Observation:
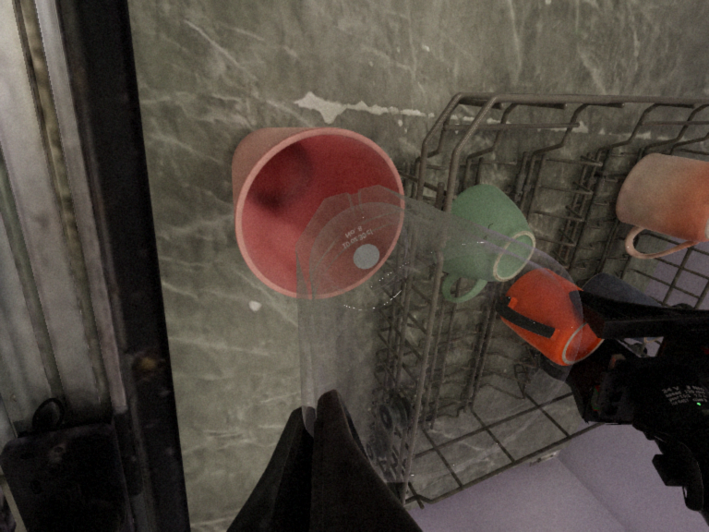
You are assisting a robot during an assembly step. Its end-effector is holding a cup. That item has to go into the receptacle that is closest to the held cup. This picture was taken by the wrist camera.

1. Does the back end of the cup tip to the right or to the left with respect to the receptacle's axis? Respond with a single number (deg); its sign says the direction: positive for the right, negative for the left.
-8.3
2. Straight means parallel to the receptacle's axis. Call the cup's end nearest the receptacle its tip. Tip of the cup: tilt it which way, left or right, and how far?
8.3° to the left
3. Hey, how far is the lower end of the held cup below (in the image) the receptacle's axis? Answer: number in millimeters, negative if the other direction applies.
12
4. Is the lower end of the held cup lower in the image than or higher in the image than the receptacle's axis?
lower
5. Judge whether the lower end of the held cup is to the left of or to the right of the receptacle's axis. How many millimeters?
right, 12 mm
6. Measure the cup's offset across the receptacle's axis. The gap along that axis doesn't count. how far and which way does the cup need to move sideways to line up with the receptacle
12 mm left
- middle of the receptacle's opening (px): (327,222)
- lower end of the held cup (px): (362,251)
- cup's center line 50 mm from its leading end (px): (400,305)
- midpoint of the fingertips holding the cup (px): (335,434)
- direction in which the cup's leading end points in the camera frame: [-0.26, -0.43, 0.86]
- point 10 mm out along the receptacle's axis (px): (334,229)
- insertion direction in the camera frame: [-0.40, -0.42, 0.82]
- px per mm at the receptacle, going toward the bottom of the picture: 1.9
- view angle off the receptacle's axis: 27.6°
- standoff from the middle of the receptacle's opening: 15 mm
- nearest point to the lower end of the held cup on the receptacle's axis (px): (339,233)
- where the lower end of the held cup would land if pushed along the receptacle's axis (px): (350,239)
